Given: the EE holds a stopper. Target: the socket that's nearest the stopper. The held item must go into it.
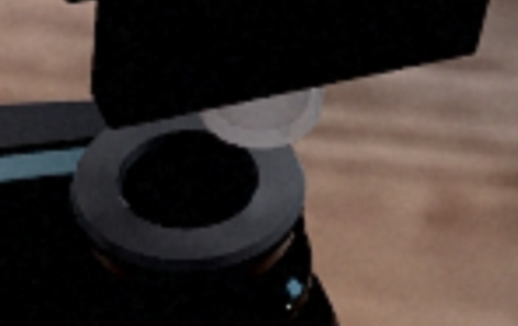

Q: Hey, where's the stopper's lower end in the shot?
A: [259, 105]

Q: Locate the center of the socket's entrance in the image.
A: [188, 179]

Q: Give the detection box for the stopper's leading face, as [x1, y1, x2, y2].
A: [197, 61, 322, 150]

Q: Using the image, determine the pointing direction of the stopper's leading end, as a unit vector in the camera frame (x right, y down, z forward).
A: [-0.06, 0.66, 0.75]

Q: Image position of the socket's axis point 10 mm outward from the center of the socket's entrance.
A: [183, 87]

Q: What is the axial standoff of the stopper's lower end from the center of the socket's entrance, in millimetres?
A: 6.0

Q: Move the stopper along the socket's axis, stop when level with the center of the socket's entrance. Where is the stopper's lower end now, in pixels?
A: [261, 159]

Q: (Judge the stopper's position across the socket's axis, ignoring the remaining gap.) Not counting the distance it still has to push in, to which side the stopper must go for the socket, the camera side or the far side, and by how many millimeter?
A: To the camera side, 2.0 mm.
